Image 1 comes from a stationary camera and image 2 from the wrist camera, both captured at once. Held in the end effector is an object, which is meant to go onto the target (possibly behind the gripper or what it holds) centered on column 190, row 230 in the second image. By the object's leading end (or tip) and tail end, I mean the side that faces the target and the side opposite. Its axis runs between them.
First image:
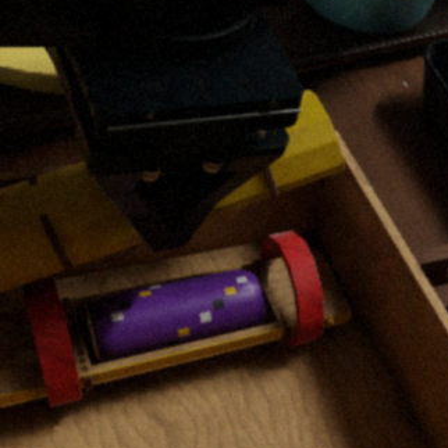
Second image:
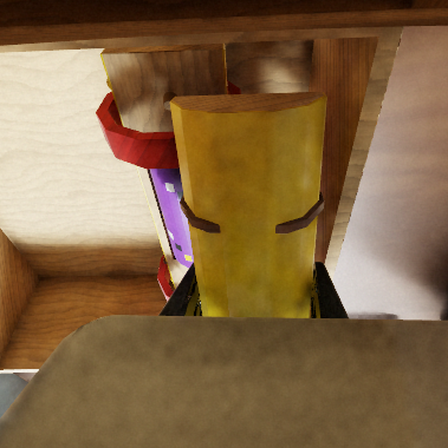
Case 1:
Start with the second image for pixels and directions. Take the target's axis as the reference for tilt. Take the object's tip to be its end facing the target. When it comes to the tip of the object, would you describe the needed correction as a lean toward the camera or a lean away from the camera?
Toward
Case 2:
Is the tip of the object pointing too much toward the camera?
No
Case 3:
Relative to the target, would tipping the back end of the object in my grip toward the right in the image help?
Yes
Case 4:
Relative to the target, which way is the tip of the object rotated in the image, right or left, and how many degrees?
Right, 6 degrees
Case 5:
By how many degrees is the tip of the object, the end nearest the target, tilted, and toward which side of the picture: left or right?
6° to the right
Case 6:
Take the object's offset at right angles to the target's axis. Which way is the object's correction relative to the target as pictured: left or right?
Left
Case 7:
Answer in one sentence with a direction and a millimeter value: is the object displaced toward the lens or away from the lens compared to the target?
It is displaced 2.1 mm toward the lens.
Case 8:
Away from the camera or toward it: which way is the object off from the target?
toward
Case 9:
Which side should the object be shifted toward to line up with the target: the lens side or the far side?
the far side
